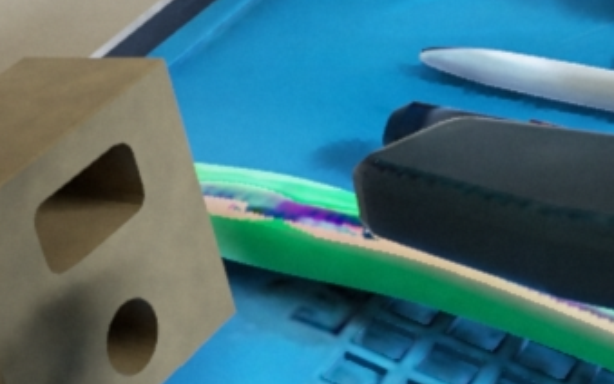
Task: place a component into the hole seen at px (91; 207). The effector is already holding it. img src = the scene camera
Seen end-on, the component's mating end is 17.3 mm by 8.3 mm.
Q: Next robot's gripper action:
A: Swing the component's rear end 5 degrees toward the top of the picture and 6 degrees away from the viewer, pivoting on its leading end. Twist it 5 degrees anticlockwise, as seen from its rear end. Shift the component 0.0067 m toward the bottom of the picture. Then push it straight in.
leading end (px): (382, 178)
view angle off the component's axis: 56 degrees
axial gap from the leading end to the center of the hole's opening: 0.0333 m
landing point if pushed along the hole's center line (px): (101, 152)
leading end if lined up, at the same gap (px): (370, 246)
